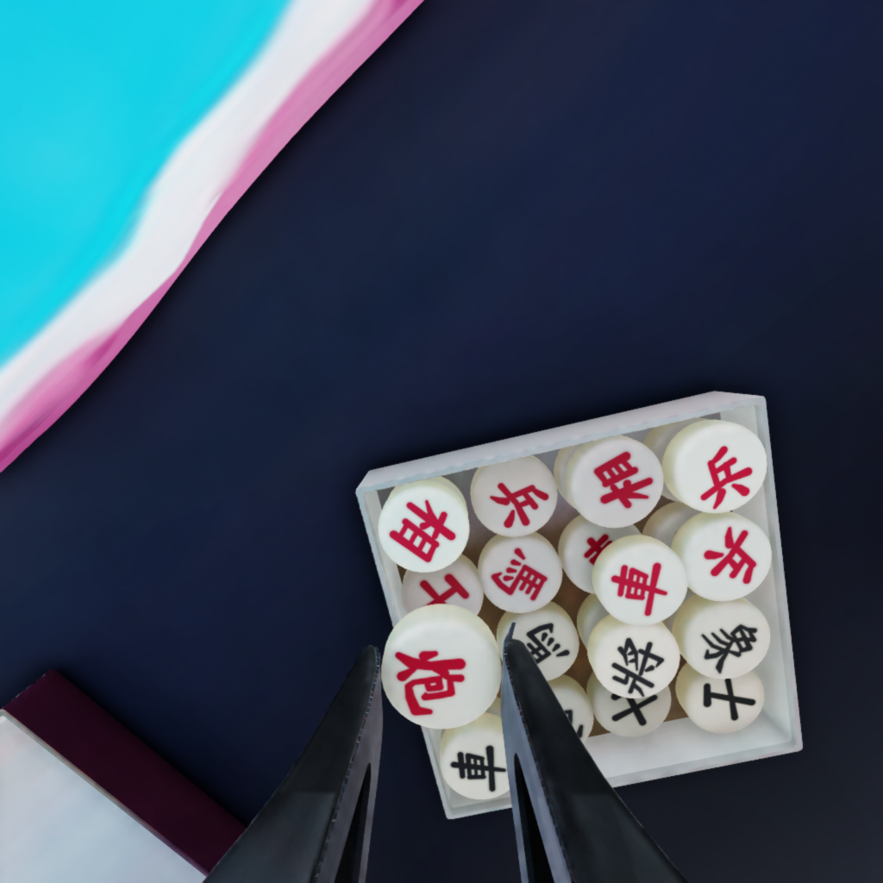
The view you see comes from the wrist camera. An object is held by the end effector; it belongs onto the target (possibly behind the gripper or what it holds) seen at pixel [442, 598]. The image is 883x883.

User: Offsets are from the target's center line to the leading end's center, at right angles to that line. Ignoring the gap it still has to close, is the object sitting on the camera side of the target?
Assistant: Yes
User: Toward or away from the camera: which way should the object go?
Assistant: Away from the camera
